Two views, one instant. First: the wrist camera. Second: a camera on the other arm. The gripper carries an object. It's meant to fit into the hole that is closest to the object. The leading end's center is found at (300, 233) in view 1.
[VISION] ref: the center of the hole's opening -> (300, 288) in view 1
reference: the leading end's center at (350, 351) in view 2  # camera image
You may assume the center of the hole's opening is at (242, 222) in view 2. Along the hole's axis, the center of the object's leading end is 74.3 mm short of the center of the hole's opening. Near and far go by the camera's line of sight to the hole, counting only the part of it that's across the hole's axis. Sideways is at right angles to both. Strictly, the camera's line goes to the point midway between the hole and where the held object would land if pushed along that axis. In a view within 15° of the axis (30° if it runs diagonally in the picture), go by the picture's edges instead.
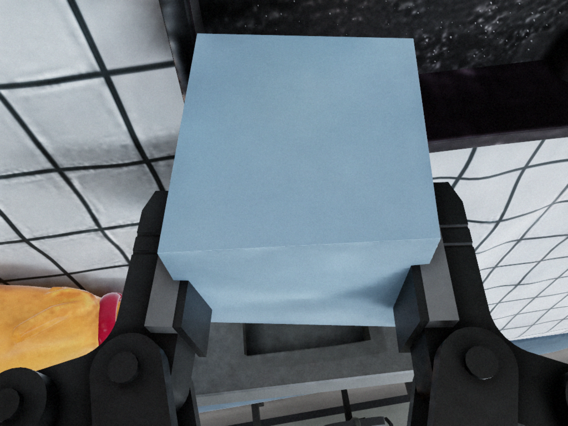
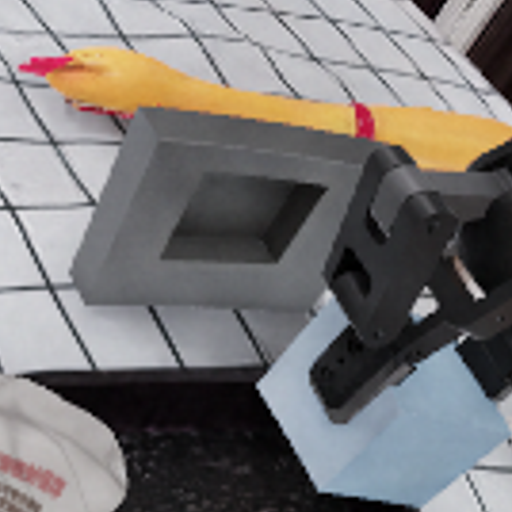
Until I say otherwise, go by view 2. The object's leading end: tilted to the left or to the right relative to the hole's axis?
left

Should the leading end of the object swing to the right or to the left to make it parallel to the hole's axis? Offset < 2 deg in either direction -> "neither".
right

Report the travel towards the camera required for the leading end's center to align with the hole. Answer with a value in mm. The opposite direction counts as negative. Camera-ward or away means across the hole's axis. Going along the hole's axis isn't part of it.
-8.8

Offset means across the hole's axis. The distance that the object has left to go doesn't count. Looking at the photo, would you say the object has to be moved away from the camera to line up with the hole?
Yes

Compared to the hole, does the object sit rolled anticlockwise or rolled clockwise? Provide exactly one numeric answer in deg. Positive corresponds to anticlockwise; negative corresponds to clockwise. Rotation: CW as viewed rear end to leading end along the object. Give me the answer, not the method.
-8

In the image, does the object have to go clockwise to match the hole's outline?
No.

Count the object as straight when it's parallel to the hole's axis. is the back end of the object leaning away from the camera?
no

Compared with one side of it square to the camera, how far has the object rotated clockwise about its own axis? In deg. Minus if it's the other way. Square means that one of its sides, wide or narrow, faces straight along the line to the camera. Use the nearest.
-36

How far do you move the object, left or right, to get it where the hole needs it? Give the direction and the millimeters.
11.5 mm left

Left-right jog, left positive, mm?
11.5 mm
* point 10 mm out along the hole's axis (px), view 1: (300, 279)
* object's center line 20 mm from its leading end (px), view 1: (300, 197)
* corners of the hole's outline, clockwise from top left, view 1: (237, 241), (348, 230), (371, 341), (244, 356)
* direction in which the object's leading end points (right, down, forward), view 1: [0.03, 0.47, 0.88]
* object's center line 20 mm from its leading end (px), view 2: (377, 397)
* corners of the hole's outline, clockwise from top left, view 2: (205, 170), (329, 186), (273, 268), (158, 260)
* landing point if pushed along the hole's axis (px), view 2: (262, 198)
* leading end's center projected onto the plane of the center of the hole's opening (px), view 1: (298, 321)

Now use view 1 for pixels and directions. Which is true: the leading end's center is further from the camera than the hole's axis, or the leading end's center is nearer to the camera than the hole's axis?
nearer

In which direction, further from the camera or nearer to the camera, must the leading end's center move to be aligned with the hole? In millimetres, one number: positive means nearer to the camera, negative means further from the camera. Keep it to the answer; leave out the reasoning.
-14.5

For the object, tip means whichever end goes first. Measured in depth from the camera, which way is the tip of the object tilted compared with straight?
Away from the camera
